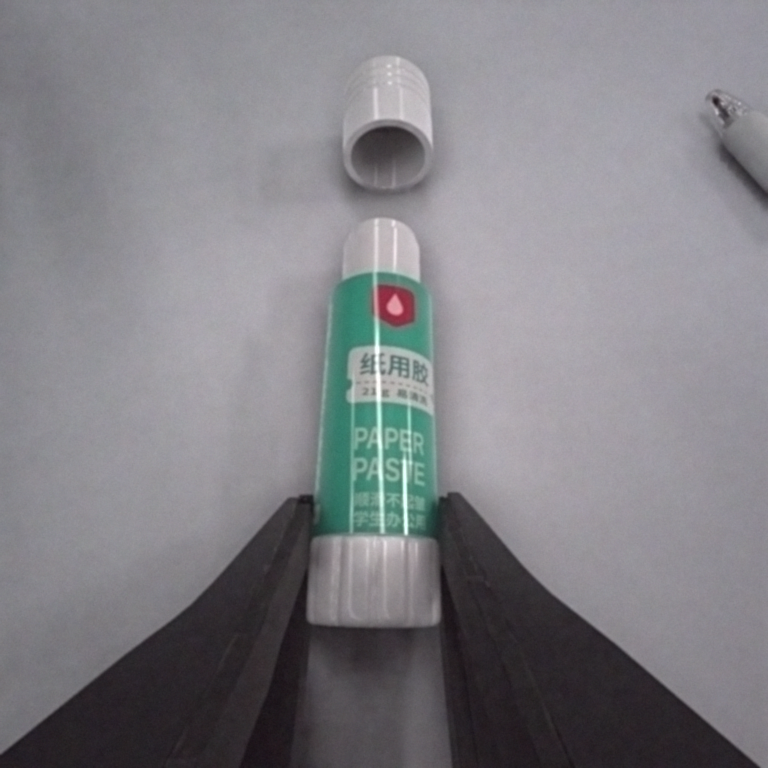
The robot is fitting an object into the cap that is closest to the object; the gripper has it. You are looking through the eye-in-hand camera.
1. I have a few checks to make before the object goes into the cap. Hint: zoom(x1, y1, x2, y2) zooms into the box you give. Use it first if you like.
zoom(140, 0, 590, 450)
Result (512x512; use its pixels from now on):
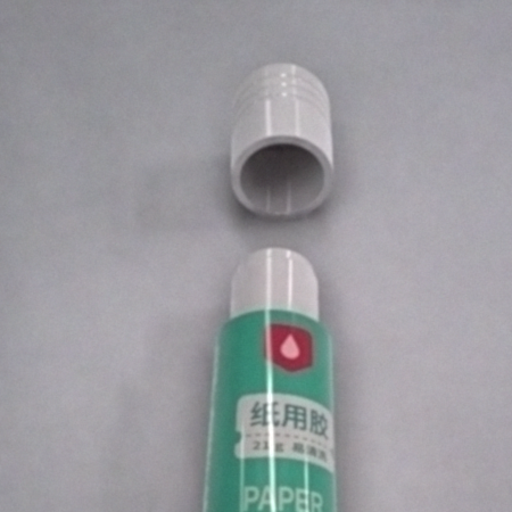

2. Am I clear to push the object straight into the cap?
Not yet. Shift the object 1.9 mm to the right and 2.4 mm nearer to the camera. Then guide it straight in.
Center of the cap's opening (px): (282, 180)
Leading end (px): (275, 275)
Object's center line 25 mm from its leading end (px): (273, 368)
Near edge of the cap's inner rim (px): (282, 143)
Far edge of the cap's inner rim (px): (282, 213)
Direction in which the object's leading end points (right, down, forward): [0.02, -0.91, 0.41]
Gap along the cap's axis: 26.9 mm
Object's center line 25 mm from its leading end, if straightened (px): (276, 369)
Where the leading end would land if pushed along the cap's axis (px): (274, 188)
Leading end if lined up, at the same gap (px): (283, 268)
